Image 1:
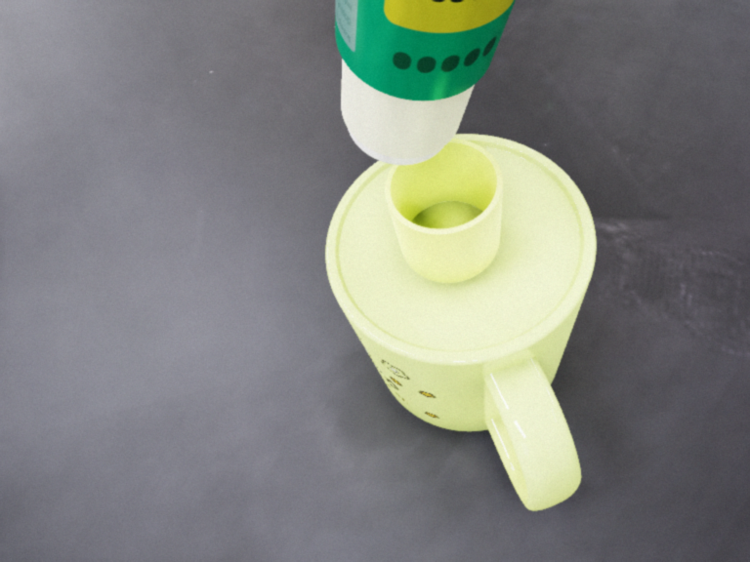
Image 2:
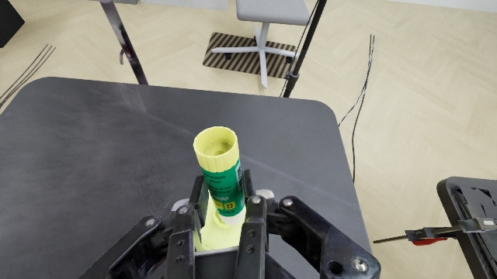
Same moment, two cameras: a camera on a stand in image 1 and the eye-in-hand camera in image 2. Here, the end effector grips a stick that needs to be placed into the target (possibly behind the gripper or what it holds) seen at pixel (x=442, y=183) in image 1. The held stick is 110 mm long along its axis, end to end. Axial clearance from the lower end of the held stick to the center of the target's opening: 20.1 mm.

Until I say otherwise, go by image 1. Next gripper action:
Swing the stick's upper end 14.7° to the left and 8.5° away from the viewer, pivoting on its bottom. Shift the stick 0.0080 m to the right and 0.0048 m toward the viewer. Then slide it straight in.
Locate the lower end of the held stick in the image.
(398, 120)
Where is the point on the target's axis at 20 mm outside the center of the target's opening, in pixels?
(436, 129)
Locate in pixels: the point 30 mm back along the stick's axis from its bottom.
(419, 13)
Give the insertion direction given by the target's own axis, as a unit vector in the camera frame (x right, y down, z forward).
[0.19, 0.44, 0.88]
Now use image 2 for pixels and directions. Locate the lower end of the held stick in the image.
(232, 213)
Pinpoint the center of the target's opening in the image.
(227, 210)
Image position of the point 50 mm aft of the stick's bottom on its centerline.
(226, 188)
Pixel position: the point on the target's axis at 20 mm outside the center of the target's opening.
(227, 206)
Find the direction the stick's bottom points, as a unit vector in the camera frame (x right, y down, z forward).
[0.05, 0.71, 0.71]
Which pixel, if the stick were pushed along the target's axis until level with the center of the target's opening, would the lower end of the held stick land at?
(231, 217)
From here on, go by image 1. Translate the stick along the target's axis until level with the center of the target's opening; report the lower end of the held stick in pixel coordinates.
(409, 174)
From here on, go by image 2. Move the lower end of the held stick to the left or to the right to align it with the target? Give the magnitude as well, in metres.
left, 0.0054 m
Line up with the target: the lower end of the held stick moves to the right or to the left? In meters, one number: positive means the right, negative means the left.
-0.0054
